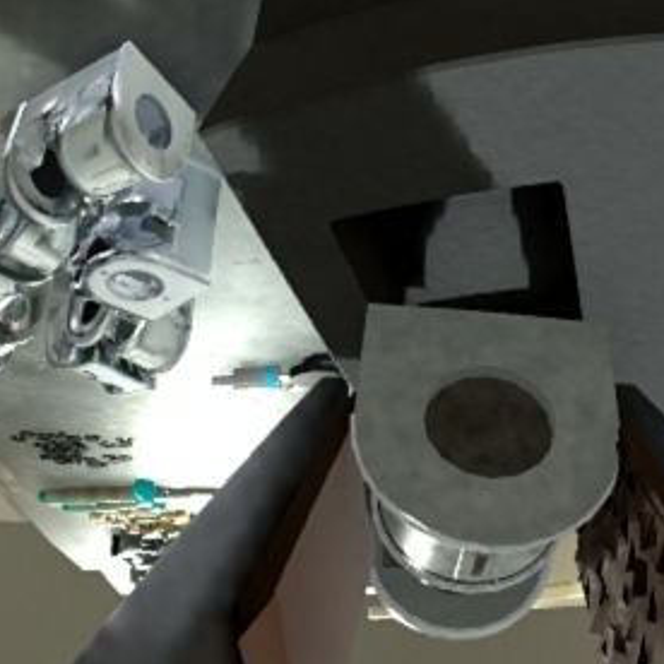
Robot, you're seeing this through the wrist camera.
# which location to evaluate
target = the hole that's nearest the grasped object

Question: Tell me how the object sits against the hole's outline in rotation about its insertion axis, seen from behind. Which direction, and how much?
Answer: Clockwise, 19.5 degrees
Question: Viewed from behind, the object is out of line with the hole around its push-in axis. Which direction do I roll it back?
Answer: Counterclockwise
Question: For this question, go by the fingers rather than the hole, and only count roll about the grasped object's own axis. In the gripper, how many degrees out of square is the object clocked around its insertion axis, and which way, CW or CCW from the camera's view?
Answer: 5.4° CW
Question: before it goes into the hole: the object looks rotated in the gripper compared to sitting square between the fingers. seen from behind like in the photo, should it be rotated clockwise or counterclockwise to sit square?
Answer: counterclockwise
